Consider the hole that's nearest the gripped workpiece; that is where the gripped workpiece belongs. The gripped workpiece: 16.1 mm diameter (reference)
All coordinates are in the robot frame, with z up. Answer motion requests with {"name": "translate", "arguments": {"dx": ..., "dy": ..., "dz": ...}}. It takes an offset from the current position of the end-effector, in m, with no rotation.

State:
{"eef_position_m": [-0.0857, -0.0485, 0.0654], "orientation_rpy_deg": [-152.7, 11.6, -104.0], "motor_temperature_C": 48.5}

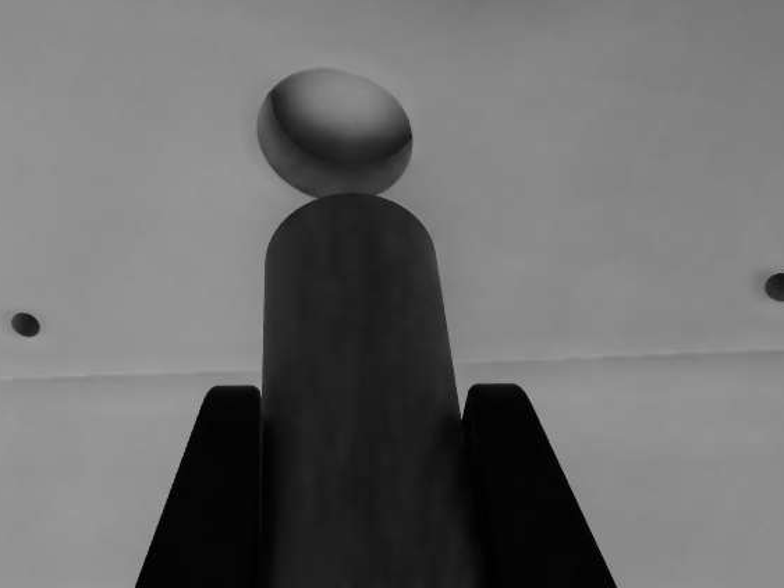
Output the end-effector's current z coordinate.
0.0654 m
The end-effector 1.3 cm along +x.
{"name": "translate", "arguments": {"dx": 0.0130, "dy": 0.0000, "dz": 0.0000}}
